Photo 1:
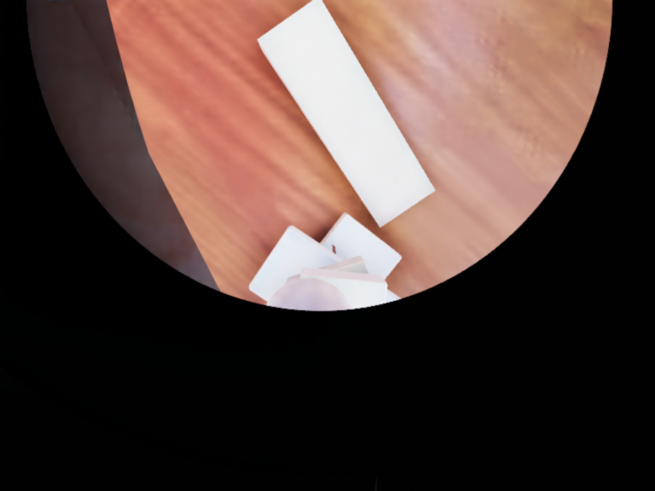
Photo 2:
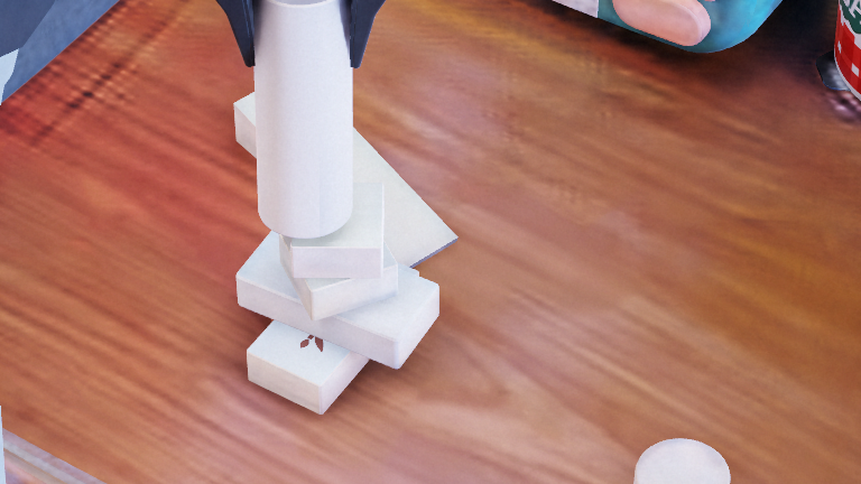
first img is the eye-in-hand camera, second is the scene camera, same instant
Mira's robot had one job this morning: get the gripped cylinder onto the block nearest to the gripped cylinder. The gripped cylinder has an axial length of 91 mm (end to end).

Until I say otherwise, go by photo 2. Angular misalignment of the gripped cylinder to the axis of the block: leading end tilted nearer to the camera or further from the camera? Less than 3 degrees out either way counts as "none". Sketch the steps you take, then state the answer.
If it were straight, the gripped cylinder would be seen about 45° from end-on
It's seen about 50° from end-on
Its back end leans 50 - 45 = 5° further from the camera, so its leading end points nearer to the camera
Answer: nearer
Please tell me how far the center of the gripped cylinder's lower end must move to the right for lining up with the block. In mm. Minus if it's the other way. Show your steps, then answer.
Leading end at (305, 209), block at (337, 214)
Gap along the axis ≈ 2.9 mm
Pushed straight on, it lands at (305, 215)
Its miss has a component of 31.9 px to the left
Scale that way ≈ 3.12 px/mm
Offset = 31.9 / 3.12 = 10.2 mm
Answer: 10.2
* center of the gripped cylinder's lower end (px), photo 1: (308, 323)
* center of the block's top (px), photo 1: (339, 322)
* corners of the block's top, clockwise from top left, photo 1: (300, 273), (388, 282), (377, 369), (291, 361)
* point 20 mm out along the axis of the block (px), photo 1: (342, 340)
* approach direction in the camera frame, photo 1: [-0.02, -0.13, 0.99]
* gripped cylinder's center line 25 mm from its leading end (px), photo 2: (303, 148)
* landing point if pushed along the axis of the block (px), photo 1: (308, 321)
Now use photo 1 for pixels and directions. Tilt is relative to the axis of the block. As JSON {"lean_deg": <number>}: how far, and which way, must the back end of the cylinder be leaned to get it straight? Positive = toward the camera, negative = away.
{"lean_deg": -5}
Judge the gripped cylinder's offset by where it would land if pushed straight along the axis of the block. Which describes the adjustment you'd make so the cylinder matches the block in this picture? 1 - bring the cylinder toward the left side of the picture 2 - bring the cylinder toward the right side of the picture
2
